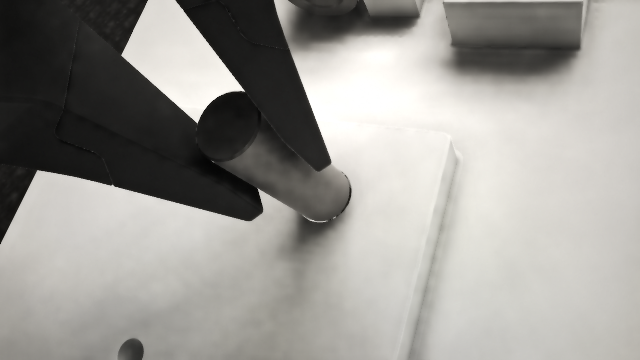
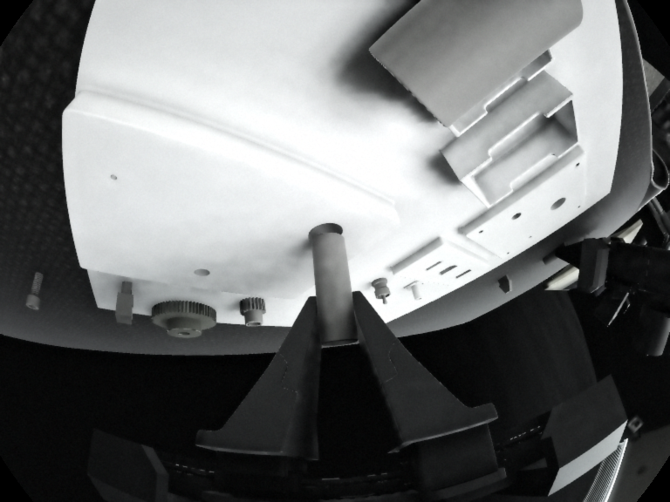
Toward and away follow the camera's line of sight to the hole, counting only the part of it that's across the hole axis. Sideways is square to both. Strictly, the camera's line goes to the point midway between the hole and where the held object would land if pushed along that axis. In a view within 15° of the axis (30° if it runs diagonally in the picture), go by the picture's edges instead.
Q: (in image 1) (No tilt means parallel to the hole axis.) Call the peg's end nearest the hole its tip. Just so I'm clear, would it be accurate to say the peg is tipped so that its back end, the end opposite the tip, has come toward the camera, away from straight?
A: Yes
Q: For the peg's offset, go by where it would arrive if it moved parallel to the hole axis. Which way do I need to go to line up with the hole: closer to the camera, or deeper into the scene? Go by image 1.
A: Deeper into the scene.
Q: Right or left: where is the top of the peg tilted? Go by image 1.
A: left
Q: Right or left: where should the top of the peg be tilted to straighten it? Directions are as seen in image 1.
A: right
